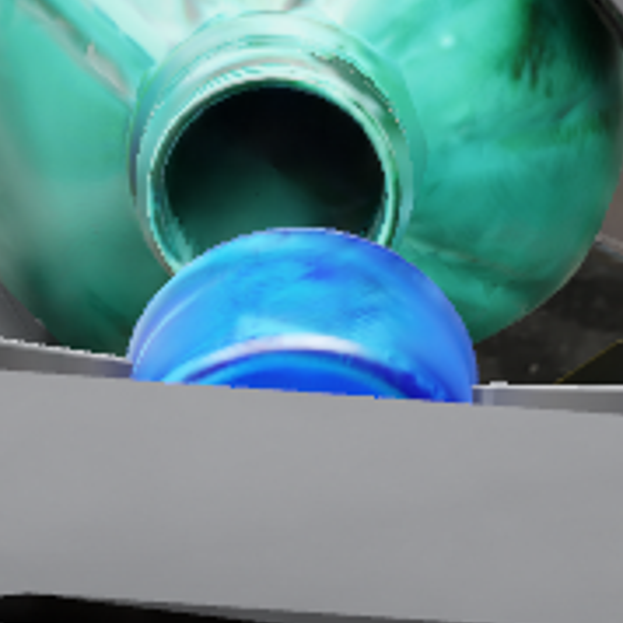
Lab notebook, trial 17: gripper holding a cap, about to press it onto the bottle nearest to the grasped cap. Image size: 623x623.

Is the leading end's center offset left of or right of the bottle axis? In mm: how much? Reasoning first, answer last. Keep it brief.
Leading end at (301, 380), bottle at (274, 201)
Gap along the axis ≈ 15.5 mm
Pushed straight on, it lands at (299, 330)
Its miss has a component of 24.3 px right
Scale that way ≈ 9.27 px/mm
Offset = 24.3 / 9.27 = 2.6 mm
Answer: Right, 2.6 mm
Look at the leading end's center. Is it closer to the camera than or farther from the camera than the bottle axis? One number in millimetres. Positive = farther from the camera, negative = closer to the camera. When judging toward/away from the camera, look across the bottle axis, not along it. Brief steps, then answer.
Leading end at (301, 380), bottle at (274, 201)
Gap along the axis ≈ 15.5 mm
Pushed straight on, it lands at (299, 330)
Its miss has a component of 129.4 px farther from the camera
Scale that way ≈ 8.92 px/mm
Offset = 129.4 / 8.92 = 14.5 mm
Answer: 14.5
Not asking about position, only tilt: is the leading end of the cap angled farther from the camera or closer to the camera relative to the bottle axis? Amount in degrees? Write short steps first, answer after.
Leading end at (301, 380)
10 mm back along its center line: (299, 434)
If it were straight, that would be at (302, 417)
The difference has a component of 18.4 px farther from the camera
At about 9.8 px/mm, that's 18.4 / 9.8 = 1.9 mm
Its back end leans asin(1.9 / 10) = 11° that way, so its leading end points closer to the camera
Answer: Closer, 11 degrees
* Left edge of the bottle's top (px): (145, 202)
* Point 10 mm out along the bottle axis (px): (273, 225)
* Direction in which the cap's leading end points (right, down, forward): [0.01, -0.52, 0.86]
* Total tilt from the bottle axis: 11 degrees
